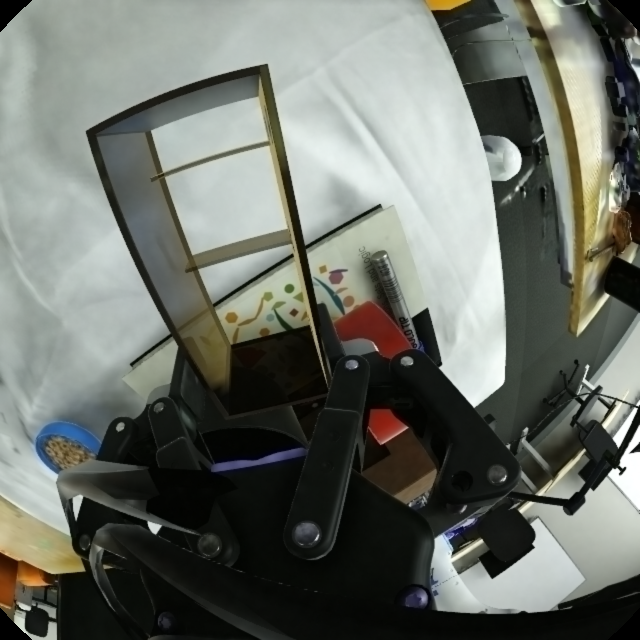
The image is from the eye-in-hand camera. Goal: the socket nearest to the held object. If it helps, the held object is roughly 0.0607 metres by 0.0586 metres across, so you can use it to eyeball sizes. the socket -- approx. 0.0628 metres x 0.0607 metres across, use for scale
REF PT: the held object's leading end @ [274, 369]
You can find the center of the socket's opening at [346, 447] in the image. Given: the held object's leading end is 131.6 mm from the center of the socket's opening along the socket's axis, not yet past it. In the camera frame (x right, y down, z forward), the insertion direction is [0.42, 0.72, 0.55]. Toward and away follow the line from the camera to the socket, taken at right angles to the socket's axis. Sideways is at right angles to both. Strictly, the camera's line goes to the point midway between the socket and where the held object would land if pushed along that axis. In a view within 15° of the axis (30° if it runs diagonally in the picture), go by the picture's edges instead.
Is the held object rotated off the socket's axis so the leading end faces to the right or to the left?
Left
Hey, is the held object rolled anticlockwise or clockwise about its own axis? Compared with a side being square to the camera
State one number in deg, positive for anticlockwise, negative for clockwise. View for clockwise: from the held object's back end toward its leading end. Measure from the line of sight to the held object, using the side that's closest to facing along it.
-10
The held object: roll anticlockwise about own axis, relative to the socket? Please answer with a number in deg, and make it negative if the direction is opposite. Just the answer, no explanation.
-10
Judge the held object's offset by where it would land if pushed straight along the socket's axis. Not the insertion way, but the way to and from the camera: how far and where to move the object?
12.7 mm farther from the camera
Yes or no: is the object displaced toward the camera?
Yes
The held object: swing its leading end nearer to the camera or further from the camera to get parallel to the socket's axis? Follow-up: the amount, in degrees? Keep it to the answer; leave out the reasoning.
9° nearer
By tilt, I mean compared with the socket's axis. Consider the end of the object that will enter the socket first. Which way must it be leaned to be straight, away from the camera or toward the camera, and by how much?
Toward the camera, 9°
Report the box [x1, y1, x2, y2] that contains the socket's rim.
[308, 408, 391, 490]
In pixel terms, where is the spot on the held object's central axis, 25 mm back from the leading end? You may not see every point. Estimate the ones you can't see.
[262, 338]
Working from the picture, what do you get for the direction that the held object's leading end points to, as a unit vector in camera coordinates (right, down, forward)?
[0.16, 0.78, 0.61]
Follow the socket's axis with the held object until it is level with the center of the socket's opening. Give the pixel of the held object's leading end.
[352, 458]
